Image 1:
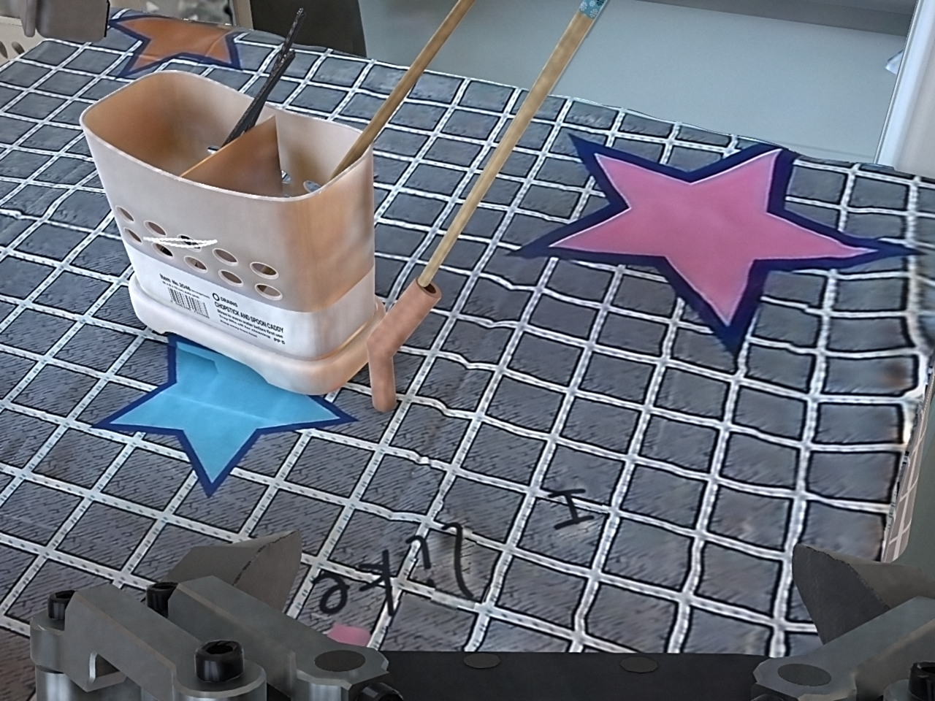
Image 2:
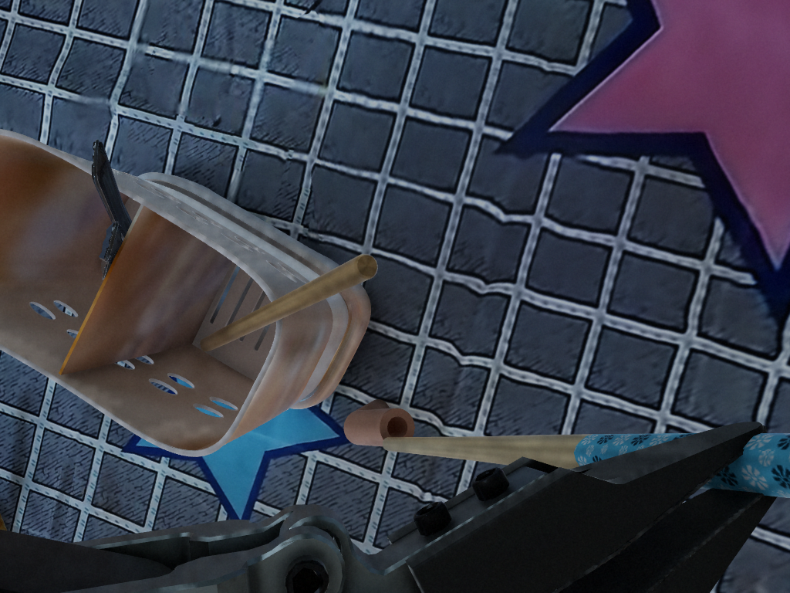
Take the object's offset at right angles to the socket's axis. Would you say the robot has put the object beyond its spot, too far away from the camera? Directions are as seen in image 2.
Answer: No
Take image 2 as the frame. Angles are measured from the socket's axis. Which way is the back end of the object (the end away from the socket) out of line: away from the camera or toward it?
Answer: Toward it
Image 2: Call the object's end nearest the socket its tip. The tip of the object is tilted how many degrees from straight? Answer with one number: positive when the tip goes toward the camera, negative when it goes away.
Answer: -7°
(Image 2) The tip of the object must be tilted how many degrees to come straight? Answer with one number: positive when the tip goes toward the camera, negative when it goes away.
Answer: +7°
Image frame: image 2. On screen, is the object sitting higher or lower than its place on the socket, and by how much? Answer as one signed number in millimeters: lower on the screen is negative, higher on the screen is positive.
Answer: -7.0 mm
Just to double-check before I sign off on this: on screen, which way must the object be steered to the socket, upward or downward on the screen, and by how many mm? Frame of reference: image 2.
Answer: Upward, 7.0 mm
